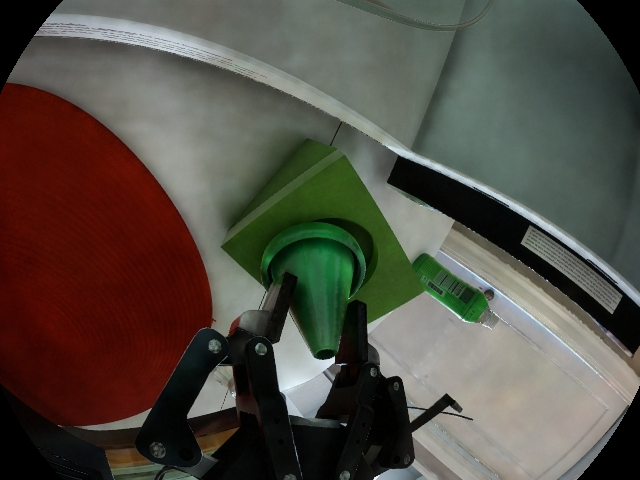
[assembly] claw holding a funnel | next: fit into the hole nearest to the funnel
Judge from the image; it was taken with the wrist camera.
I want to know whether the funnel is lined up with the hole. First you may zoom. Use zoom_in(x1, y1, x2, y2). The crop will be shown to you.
zoom_in(170, 190, 380, 400)
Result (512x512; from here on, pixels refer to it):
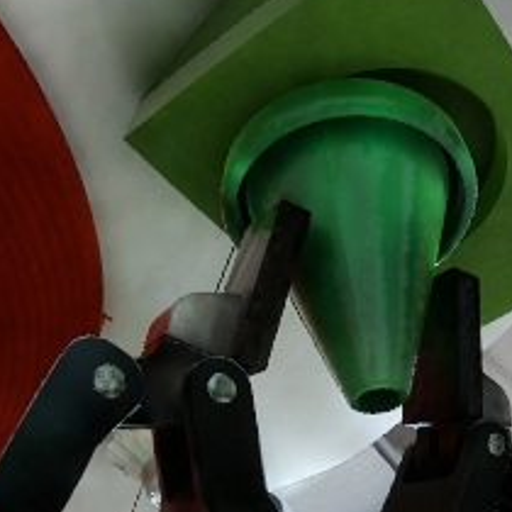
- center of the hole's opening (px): [387, 181]
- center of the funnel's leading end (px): [348, 188]
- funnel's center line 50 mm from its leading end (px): [368, 327]
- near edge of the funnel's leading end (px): [325, 79]
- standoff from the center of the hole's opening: 0.6 mm
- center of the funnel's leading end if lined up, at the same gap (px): [387, 183]
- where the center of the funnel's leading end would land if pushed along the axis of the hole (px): [347, 187]
